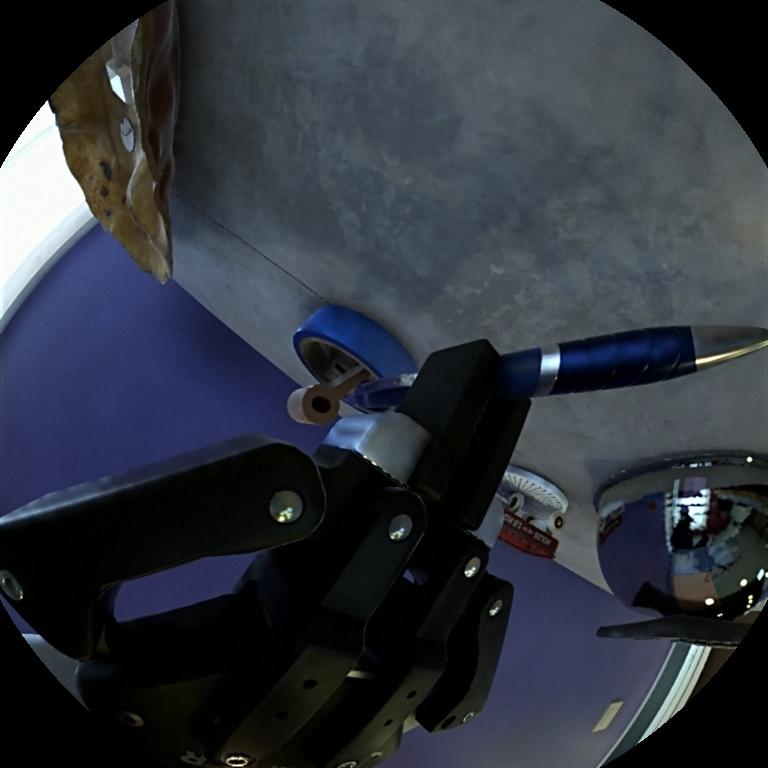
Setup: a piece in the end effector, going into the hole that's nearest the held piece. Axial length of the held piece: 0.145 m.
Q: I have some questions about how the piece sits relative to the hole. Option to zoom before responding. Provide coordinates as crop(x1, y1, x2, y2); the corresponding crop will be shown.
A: crop(240, 330, 400, 490)
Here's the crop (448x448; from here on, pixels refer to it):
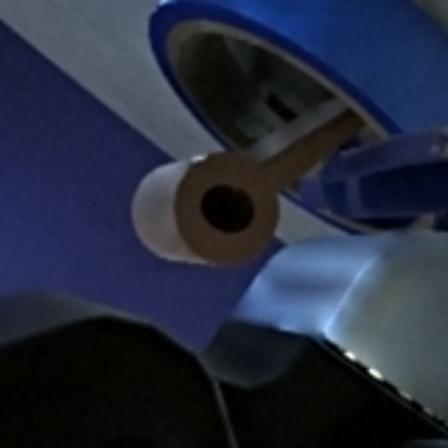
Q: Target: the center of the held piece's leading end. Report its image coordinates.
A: [312, 190]
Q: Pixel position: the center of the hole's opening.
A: [228, 208]
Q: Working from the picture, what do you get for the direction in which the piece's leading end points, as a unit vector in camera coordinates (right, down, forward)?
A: [-0.53, 0.10, 0.84]
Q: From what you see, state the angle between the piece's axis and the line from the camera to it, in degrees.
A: 26
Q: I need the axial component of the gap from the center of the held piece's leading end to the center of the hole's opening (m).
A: 0.0557
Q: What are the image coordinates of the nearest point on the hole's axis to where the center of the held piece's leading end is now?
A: [339, 200]
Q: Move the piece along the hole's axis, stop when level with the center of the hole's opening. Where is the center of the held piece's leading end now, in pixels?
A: [207, 201]
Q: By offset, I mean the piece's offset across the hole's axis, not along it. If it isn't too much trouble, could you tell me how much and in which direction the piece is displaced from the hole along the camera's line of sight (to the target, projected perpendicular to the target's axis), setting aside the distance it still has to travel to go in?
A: 4.9 mm toward the camera
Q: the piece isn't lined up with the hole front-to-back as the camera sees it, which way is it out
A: forward, toward the camera
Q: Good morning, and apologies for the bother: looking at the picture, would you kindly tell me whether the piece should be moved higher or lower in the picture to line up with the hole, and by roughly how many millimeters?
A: Lower, by 2.1 mm
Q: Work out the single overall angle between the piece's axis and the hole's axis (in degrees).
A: 1
